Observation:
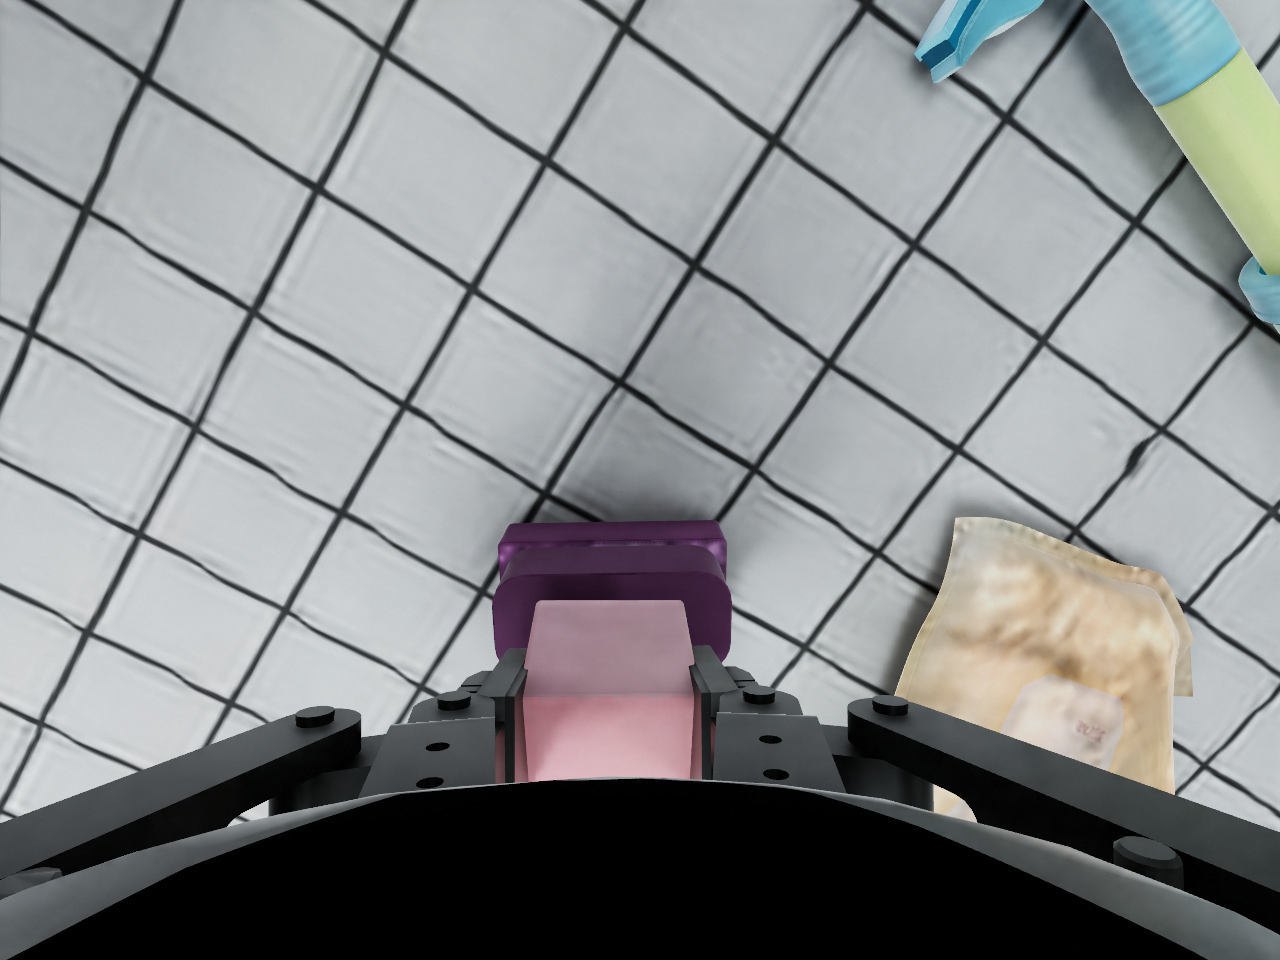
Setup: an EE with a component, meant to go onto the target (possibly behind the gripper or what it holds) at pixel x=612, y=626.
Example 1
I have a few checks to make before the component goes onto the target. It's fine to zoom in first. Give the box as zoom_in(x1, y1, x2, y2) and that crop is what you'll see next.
zoom_in(410, 450, 870, 910)
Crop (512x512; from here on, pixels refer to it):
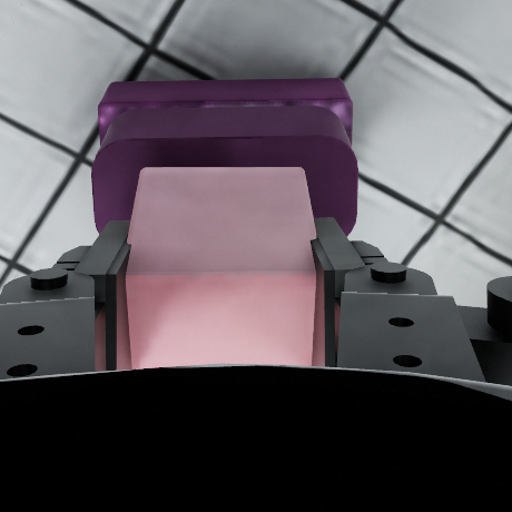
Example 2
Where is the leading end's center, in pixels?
(222, 231)
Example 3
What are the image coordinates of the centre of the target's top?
(225, 195)
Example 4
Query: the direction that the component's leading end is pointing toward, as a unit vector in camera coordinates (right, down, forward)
[-0.04, -0.37, 0.93]
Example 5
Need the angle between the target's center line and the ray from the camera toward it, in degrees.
26.4
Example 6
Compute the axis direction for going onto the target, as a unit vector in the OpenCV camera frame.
[-0.03, -0.24, 0.97]
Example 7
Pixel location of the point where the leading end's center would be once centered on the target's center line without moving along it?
(224, 224)
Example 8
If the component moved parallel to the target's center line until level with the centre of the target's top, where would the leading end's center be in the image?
(223, 202)
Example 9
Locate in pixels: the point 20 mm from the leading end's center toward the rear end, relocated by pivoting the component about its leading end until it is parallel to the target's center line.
(220, 286)
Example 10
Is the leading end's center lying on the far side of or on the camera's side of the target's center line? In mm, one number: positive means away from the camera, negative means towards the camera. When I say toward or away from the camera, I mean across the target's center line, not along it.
+1.6
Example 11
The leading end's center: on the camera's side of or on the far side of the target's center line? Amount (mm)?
1.6 mm to the far side
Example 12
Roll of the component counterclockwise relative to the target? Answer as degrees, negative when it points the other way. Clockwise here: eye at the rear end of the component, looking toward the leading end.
-1.5
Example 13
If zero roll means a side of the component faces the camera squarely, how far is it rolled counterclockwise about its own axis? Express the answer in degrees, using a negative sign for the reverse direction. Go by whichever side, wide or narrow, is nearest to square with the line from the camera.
-0.2
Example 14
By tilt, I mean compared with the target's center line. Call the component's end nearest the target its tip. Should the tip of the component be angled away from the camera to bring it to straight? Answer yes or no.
yes
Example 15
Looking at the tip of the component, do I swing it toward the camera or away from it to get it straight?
Away
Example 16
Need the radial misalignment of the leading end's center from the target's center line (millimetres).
1.7
